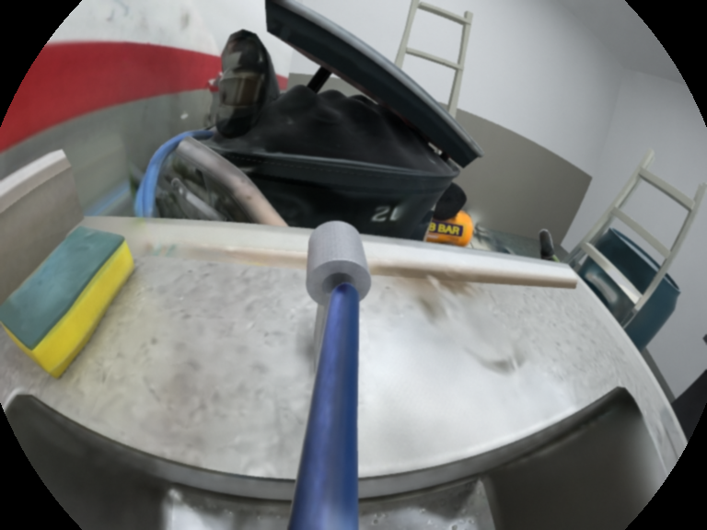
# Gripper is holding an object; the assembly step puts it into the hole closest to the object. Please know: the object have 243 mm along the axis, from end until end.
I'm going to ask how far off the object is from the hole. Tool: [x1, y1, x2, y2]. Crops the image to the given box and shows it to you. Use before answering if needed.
[250, 240, 420, 410]
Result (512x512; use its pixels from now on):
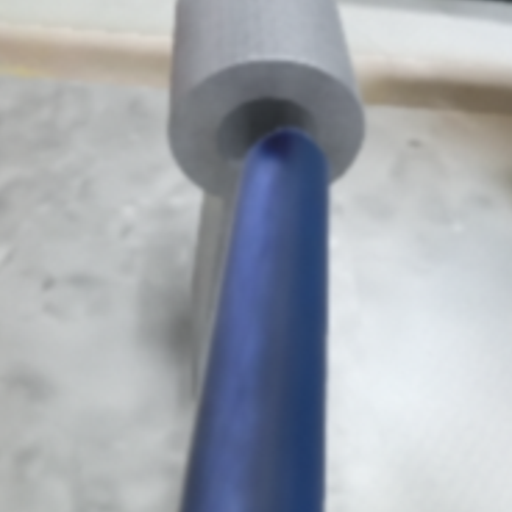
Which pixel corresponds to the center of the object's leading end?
(288, 143)
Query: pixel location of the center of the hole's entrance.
(267, 138)
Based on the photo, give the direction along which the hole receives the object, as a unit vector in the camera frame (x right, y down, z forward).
[-0.11, -0.60, 0.79]
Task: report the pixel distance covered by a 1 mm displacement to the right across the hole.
8.5
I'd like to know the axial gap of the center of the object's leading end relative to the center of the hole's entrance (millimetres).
1.1 mm
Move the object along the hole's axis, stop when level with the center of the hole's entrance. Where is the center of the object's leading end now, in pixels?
(288, 137)
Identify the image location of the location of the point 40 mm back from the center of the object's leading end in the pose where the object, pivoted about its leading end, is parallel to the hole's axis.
(330, 459)
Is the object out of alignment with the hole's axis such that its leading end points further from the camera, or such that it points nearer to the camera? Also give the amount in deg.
Further, 3.4°
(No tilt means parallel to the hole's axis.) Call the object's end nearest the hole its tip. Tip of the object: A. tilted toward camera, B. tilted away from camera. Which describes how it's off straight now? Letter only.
B
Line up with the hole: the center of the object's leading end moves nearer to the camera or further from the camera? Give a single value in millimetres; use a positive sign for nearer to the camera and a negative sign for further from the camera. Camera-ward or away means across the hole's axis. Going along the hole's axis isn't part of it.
0.2
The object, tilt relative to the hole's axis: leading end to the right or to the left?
Right
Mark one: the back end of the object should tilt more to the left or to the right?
right
